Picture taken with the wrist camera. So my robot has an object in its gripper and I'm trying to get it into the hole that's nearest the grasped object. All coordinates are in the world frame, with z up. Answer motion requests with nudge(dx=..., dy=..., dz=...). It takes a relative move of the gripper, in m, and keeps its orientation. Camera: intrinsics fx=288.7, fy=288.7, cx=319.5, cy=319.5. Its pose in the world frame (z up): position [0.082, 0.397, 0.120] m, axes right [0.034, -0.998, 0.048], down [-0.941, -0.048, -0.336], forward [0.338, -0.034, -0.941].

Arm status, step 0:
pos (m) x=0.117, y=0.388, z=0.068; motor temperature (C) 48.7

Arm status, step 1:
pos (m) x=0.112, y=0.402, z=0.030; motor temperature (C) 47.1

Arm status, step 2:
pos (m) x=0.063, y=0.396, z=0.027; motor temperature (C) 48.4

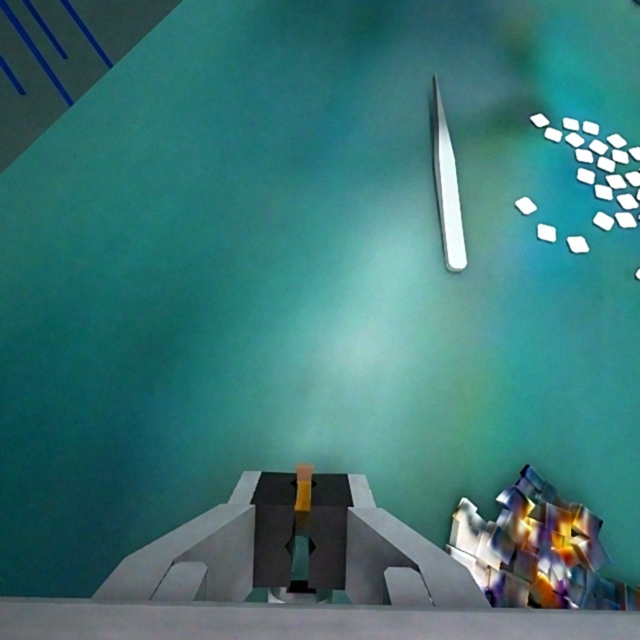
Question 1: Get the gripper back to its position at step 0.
nudge(dx=0.054, dy=-0.008, dz=0.041)

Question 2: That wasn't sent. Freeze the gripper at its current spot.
nudge(dx=0.000, dy=0.000, dz=0.000)

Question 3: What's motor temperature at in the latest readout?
48.4 C
